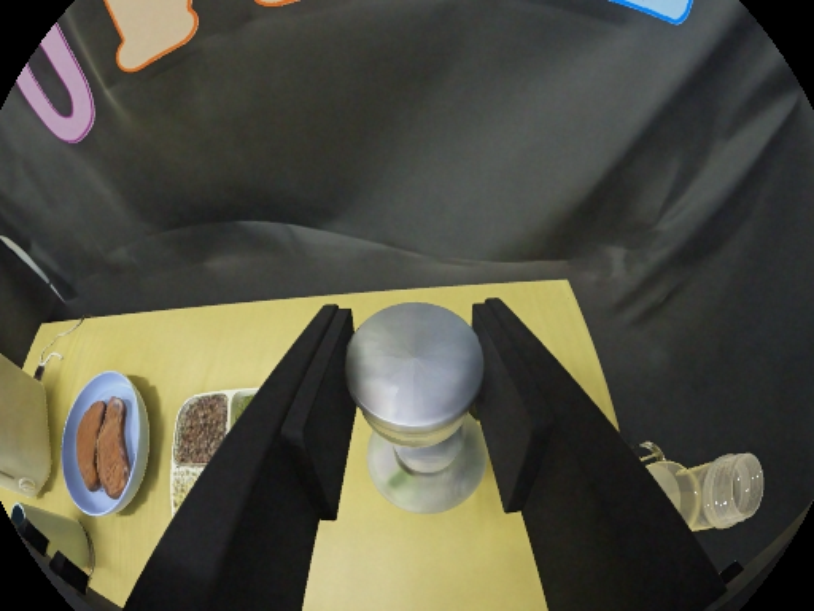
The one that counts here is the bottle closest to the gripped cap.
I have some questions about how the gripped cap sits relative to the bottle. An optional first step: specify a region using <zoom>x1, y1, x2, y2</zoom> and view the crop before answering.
<zoom>330, 320, 520, 510</zoom>
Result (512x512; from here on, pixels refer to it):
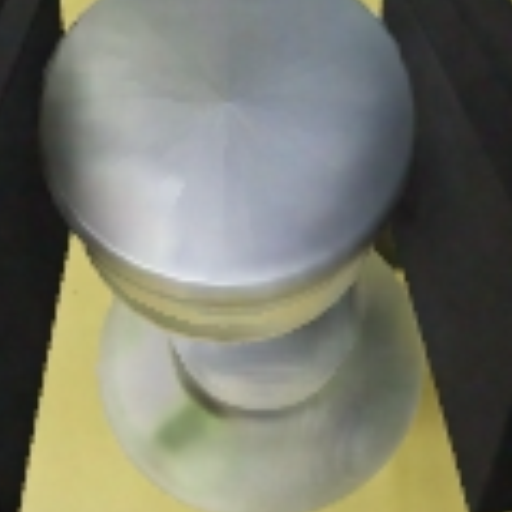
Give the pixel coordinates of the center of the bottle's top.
(263, 294)
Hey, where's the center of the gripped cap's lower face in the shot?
(228, 199)
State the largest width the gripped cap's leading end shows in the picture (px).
297
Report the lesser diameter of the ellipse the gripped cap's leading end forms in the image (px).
274
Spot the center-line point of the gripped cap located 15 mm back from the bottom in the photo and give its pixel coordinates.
(227, 140)
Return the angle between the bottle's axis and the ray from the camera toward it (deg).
13
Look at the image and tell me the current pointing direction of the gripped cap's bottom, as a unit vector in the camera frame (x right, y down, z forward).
[0.03, 0.58, 0.82]
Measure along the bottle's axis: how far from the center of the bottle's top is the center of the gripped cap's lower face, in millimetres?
Can't tell exactly from nearly end-on: about 27 to 39 mm. A look from the side would settle it.
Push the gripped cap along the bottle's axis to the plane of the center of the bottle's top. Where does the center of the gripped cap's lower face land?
(235, 281)
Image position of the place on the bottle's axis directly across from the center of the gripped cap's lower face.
(266, 216)
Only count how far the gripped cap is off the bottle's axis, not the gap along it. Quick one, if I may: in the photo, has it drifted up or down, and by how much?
Up, 1.9 mm
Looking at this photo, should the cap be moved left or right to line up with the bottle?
It should be moved right.
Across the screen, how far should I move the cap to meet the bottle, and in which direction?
3.6 mm to the right
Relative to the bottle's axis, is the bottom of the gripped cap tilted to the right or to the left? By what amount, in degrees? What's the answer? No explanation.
1 deg left
